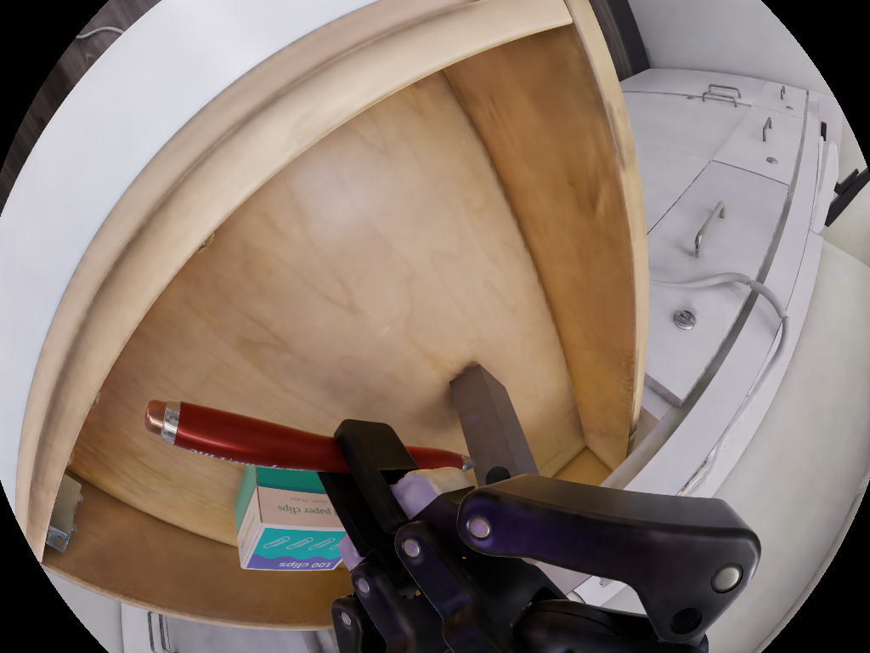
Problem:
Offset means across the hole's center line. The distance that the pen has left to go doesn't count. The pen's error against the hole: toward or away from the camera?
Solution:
Away

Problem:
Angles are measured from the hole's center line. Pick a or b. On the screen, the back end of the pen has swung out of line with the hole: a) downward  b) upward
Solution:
a

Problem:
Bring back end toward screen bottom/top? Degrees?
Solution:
Toward screen top, 10°

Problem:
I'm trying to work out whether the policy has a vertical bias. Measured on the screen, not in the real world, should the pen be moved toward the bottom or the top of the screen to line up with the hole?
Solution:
Bottom
